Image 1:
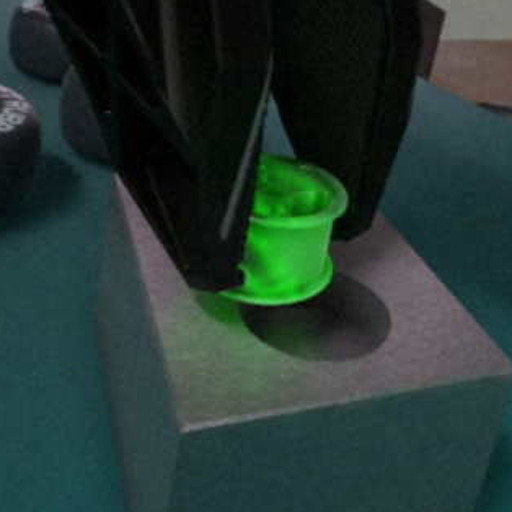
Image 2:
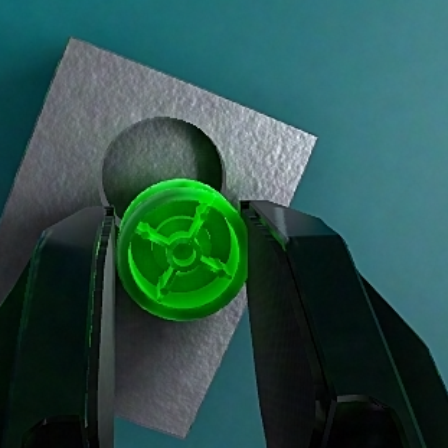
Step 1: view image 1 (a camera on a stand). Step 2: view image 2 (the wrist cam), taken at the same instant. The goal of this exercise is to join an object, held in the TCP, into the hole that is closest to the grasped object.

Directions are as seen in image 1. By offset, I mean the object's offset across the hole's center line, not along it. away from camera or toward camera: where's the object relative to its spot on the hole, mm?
away from camera, 4 mm
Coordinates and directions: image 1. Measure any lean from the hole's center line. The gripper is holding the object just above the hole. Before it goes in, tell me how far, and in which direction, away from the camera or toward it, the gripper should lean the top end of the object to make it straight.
1.7 degrees, away from the camera
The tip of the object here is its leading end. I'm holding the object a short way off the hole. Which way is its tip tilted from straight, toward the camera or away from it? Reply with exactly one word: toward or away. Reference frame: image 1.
away
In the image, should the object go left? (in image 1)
No
